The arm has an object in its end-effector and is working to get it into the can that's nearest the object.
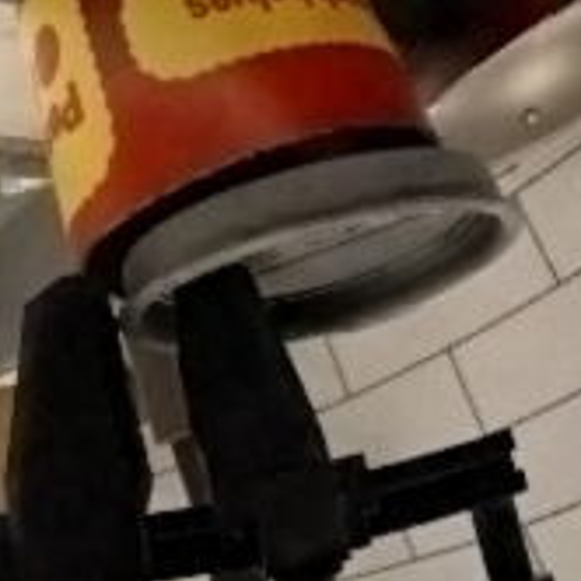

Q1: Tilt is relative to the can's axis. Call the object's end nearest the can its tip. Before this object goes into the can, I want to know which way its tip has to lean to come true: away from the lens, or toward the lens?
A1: Toward the lens
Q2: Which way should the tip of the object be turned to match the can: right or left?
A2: Left
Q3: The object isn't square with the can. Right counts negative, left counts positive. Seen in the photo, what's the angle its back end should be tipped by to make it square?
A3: -7°
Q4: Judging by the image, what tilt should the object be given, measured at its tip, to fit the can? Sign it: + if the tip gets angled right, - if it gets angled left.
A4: -7°
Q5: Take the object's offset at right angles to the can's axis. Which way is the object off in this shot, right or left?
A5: It's off to the right.
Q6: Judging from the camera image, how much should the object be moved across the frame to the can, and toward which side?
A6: 6.3 mm toward the left
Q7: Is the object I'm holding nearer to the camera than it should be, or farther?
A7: It's nearer than it should be.
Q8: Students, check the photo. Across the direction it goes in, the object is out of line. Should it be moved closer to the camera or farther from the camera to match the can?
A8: Farther
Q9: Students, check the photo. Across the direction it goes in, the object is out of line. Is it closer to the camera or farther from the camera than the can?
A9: Closer
